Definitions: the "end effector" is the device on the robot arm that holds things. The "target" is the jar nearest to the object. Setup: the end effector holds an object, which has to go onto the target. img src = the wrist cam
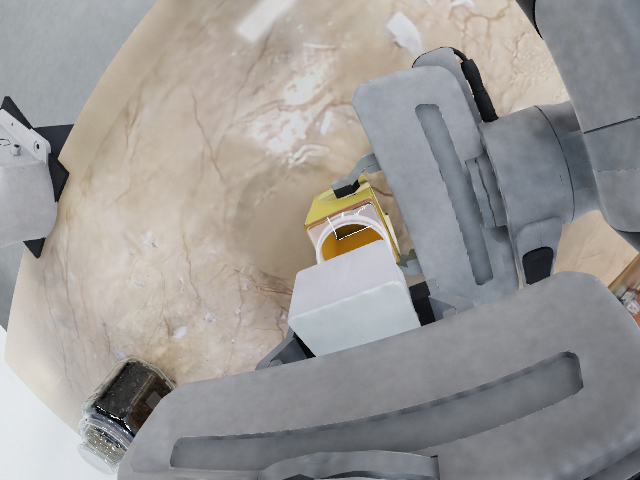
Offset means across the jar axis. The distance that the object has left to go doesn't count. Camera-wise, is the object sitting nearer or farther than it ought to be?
farther
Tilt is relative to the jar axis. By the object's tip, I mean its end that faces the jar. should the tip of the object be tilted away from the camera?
yes
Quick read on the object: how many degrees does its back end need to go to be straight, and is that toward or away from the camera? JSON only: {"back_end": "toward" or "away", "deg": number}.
{"back_end": "toward", "deg": 15}
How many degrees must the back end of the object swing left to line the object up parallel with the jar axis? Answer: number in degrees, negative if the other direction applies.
2
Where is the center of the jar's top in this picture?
(354, 257)
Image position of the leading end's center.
(356, 289)
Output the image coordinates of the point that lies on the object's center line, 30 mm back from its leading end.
(362, 330)
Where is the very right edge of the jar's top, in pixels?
(391, 253)
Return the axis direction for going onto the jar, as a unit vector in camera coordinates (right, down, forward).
[0.06, -0.33, 0.94]
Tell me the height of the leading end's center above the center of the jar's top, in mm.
34.3 mm
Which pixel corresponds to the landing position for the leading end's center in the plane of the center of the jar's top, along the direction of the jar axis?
(354, 264)
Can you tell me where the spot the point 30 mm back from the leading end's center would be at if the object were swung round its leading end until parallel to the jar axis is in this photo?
(359, 318)
